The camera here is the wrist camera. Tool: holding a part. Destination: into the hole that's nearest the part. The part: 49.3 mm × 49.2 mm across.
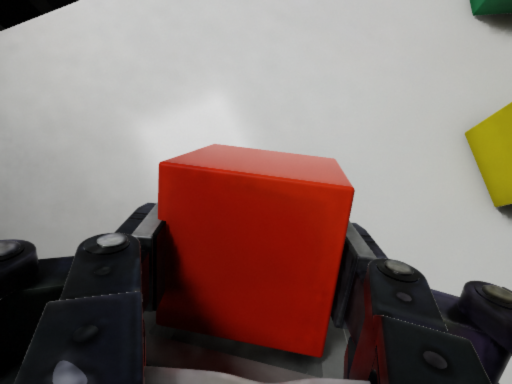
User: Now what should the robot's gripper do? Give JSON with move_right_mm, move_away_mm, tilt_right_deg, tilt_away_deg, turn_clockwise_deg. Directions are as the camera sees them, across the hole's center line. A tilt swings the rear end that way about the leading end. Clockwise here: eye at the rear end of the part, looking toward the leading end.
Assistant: {"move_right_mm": -0.2, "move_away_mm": -2.2, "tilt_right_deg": 4, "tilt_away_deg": 5, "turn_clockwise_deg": -1}
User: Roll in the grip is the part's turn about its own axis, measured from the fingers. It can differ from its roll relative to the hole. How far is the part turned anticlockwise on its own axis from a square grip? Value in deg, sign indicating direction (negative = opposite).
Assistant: -10.0
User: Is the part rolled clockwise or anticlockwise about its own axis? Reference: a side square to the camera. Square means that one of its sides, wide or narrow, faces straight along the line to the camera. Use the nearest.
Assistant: clockwise
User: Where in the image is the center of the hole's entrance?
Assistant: (247, 308)
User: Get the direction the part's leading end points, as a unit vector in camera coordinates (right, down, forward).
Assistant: [-0.10, 0.96, 0.26]
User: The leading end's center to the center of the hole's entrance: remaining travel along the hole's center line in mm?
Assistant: 4.3 mm
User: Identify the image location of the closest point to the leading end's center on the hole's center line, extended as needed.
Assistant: (249, 297)
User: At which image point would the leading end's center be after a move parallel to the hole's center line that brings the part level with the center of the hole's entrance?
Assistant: (248, 304)
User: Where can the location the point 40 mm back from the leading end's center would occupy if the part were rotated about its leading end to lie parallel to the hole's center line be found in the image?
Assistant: (271, 186)
